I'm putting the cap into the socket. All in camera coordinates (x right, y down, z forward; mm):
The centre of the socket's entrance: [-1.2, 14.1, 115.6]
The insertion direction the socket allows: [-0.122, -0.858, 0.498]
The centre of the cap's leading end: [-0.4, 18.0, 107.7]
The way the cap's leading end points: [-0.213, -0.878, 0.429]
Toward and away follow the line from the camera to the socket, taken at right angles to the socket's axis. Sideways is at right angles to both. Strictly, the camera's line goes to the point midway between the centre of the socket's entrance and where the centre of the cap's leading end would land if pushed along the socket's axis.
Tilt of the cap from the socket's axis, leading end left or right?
left

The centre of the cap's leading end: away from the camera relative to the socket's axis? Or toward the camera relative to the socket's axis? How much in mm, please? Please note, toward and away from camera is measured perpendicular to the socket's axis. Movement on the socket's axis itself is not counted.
4.8 mm toward

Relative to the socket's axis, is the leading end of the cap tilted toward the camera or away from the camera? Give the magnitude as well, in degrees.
4 deg toward
